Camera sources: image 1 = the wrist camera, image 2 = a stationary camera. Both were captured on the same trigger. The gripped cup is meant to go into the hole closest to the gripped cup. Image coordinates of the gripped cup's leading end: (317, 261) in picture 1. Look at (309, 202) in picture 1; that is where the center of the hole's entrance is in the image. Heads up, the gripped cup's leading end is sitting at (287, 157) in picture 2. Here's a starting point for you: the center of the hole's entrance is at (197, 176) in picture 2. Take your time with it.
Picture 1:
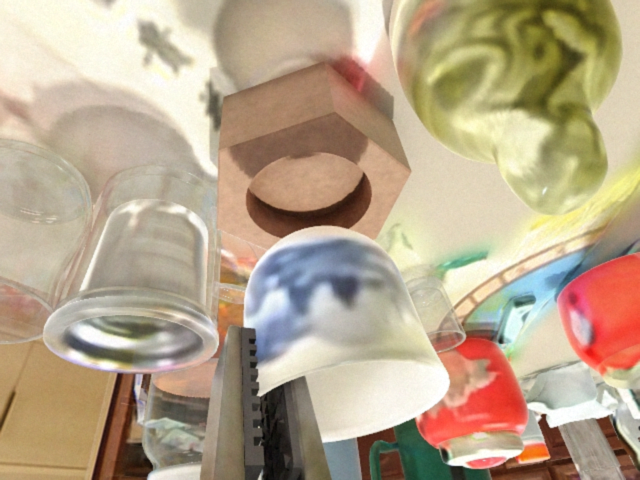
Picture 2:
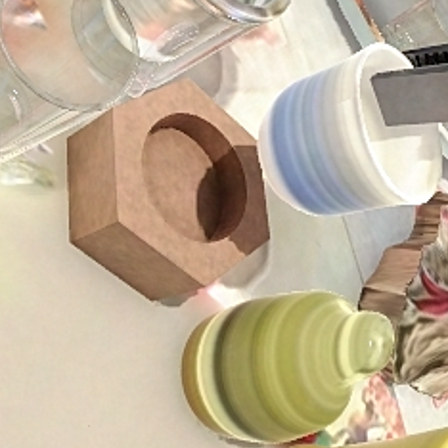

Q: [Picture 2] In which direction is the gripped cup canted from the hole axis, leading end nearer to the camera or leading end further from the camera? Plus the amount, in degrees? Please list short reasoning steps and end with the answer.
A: Leading end at (287, 157)
50 mm back along its center line: (387, 126)
If it were straight, that would be at (381, 116)
The difference has a component of 1.6 px further from the camera
At about 1.3 px/mm, that's 1.6 / 1.3 = 1.2 mm
Its rear end leans asin(1.2 / 50) = 1° that way, so its leading end points nearer to the camera
Final answer: 1° nearer
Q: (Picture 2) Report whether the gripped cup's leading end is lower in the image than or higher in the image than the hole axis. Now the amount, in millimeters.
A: 8.7 mm lower
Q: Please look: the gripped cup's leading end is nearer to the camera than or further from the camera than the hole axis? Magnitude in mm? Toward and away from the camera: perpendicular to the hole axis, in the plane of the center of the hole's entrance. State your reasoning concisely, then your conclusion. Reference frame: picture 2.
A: Picture 2: leading end at (287, 157), hole at (197, 176)
Picture 1: leading end at (317, 261), hole at (309, 202)
Let g be the gap along the axis, d the offset away from picture 2's camera, and s the offset downward in picture 2
s ≈ 8.7 mm
In picture 2 it looks 38.3 mm out along the axis: 0.7 g + 0.72 d - 0.01 s = 38.3
In picture 1 it looks 23.4 mm out along the axis: 0.72 g - 0.53 d - 0.44 s = 23.4
Solving: g = 44.9 mm, d = 9.6 mm
Final answer: 9.6 mm further
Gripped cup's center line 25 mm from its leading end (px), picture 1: (327, 314)
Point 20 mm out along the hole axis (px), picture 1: (313, 233)
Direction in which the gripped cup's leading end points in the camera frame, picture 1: [-0.15, -0.72, 0.67]
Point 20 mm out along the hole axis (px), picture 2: (225, 162)
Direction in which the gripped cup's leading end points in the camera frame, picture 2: [-0.67, 0.23, 0.70]
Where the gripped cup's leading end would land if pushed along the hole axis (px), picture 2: (218, 187)
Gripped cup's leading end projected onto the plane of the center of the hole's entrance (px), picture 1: (308, 182)
